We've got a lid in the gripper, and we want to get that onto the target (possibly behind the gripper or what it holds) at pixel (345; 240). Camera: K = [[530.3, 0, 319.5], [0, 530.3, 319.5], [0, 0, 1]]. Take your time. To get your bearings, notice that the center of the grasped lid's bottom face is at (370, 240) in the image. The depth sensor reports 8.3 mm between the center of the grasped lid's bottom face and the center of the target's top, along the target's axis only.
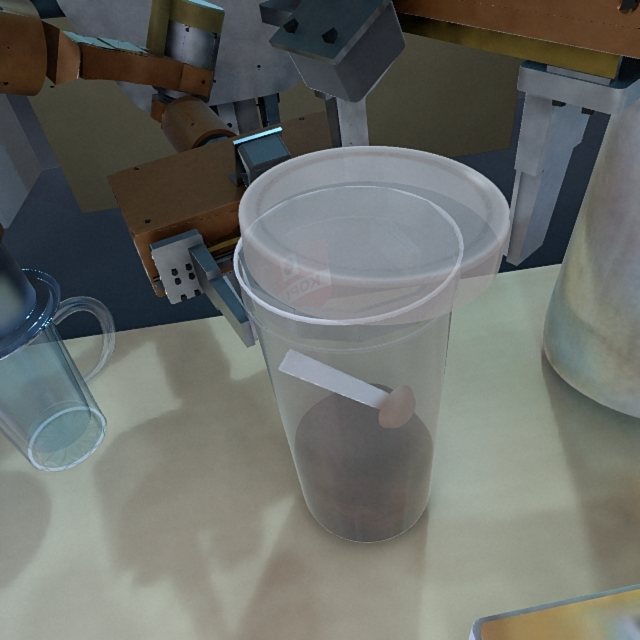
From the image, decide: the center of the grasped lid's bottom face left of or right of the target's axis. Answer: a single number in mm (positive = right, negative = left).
9.9

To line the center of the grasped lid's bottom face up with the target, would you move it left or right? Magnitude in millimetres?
Left, 9.9 mm

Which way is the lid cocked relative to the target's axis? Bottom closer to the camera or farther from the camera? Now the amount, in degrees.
Closer, 2 deg

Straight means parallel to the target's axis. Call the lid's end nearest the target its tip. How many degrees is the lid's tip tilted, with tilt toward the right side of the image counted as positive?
-5°

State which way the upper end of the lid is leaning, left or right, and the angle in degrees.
Right, 5 degrees

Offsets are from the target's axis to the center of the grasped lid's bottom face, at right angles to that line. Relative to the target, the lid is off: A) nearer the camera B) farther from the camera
A

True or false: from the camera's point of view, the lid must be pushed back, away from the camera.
True
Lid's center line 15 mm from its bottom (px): (372, 205)
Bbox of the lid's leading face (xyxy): [244, 181, 500, 325]
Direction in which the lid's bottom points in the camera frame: [0.02, 0.75, 0.66]
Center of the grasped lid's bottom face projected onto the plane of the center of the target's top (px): (371, 257)
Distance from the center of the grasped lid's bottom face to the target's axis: 16.5 mm
